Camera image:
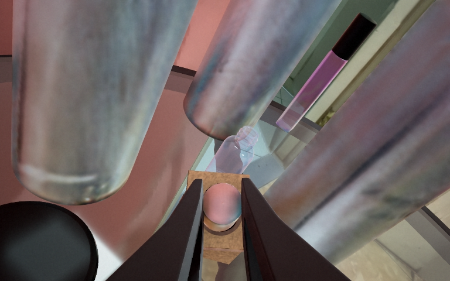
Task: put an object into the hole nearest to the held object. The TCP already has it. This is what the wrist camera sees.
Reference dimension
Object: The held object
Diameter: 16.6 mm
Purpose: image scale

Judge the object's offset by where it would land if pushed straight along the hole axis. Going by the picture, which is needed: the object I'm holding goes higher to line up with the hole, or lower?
higher
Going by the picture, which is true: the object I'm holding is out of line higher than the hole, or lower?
lower
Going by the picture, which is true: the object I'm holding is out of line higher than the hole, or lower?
lower
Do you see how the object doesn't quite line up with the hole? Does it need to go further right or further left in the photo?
It needs to go further right.
